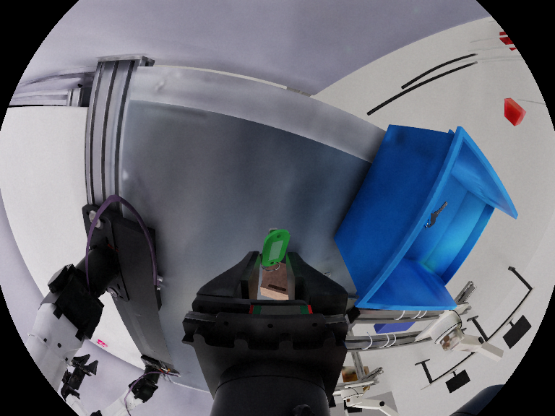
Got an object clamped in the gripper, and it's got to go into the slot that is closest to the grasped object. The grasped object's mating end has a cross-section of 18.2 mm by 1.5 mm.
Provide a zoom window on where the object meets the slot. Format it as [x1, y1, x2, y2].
[220, 220, 320, 320]
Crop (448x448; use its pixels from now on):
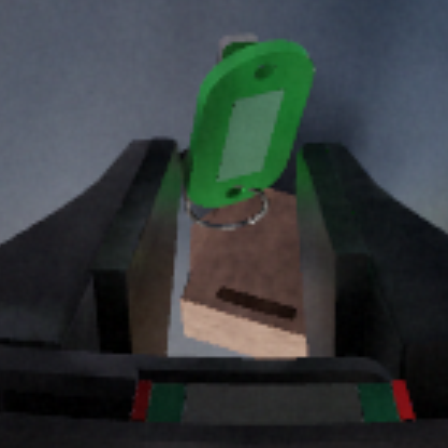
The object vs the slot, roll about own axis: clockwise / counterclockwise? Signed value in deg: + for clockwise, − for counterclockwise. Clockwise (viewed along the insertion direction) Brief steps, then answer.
Across its leading end, its midline runs from (200, 228) to (244, 228)
Matched to the slot, that would run from (202, 221) to (243, 235)
So it's rolled about 22° counterclockwise
Answer: -22
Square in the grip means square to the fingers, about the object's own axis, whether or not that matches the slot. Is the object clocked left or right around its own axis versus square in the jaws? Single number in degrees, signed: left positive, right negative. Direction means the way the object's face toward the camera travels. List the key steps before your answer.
Across its leading end, its midline runs from (200, 228) to (244, 228)
Square in the fingers, that would run from (200, 226) to (244, 230)
So it's rolled about 4° right
Answer: -4
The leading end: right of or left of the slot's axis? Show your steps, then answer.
Leading end at (222, 228), slot at (256, 303)
Gap along the axis ≈ 31.6 mm
Pushed straight in, it lands at (224, 287)
Its miss has a component of 31.1 px left
Scale that way ≈ 3.98 px/mm
Offset = 31.1 / 3.98 = 7.8 mm
Answer: Left
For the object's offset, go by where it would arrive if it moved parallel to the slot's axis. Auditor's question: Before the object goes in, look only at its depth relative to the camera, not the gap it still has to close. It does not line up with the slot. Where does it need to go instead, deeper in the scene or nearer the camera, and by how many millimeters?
Nearer the camera, 4.5 mm
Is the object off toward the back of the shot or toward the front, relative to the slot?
Toward the back
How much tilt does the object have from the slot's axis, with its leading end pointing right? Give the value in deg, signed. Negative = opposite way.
-7
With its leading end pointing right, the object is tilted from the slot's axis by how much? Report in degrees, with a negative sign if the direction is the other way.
-7
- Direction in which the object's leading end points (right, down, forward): [-0.14, 0.74, 0.65]
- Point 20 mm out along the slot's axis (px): (257, 269)
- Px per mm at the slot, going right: 4.0
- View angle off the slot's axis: 24°
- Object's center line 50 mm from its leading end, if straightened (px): (217, 92)
